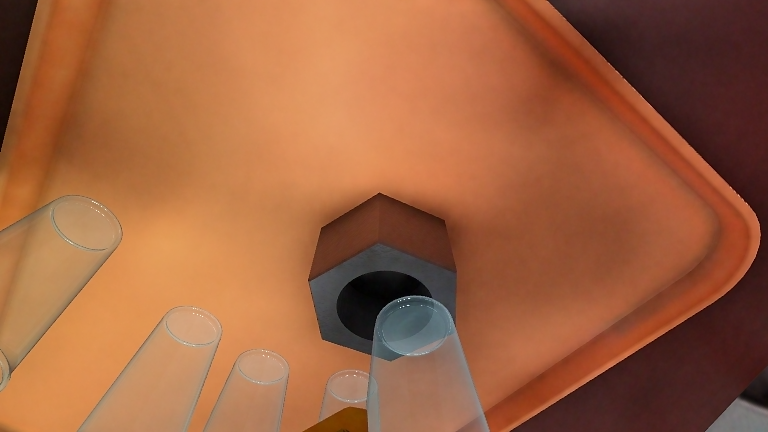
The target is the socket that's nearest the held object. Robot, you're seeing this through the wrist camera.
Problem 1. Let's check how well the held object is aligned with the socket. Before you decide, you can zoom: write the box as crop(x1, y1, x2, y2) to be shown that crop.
crop(300, 192, 540, 432)
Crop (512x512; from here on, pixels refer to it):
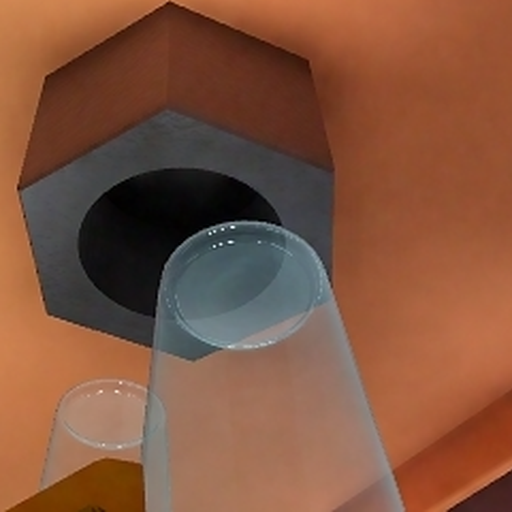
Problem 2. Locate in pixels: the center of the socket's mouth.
(181, 248)
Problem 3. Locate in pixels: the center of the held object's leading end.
(242, 287)
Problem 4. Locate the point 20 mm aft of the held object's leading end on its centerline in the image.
(255, 403)
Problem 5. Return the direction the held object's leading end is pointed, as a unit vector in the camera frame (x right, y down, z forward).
[-0.01, -0.44, 0.90]
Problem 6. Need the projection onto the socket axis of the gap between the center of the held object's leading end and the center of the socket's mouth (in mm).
2.3 mm
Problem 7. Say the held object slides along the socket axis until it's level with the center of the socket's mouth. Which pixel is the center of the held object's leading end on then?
(241, 275)
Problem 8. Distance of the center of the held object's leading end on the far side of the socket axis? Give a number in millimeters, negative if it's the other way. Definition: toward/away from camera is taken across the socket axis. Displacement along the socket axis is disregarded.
5.6
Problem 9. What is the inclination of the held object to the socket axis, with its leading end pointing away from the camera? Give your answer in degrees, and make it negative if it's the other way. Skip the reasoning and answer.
5
